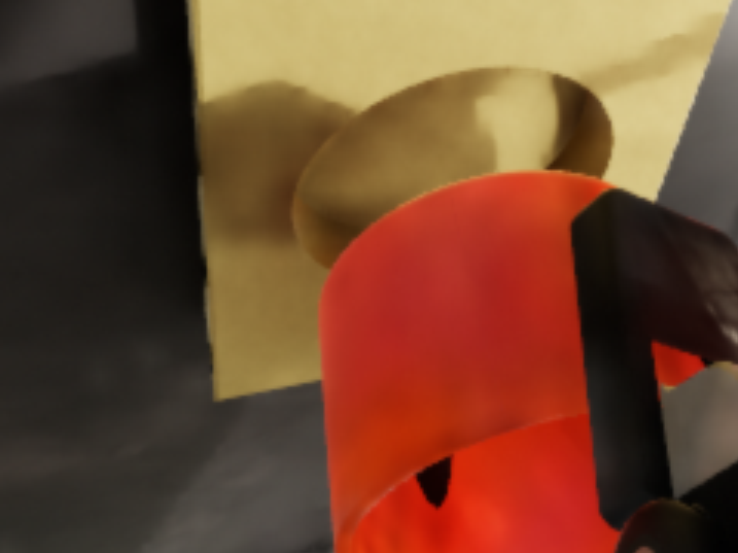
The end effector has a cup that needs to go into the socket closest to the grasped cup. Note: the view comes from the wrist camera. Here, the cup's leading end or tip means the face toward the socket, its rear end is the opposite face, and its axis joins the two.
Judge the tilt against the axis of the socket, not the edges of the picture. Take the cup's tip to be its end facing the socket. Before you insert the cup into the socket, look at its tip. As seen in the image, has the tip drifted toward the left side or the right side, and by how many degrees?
The right side, 4 degrees

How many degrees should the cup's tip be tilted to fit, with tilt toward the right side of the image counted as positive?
-4°

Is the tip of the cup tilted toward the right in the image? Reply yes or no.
yes

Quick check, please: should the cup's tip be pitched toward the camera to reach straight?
Yes

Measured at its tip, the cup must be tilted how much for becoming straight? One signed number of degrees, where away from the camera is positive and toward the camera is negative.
-2°

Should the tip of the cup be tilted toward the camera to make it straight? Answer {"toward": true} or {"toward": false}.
{"toward": true}
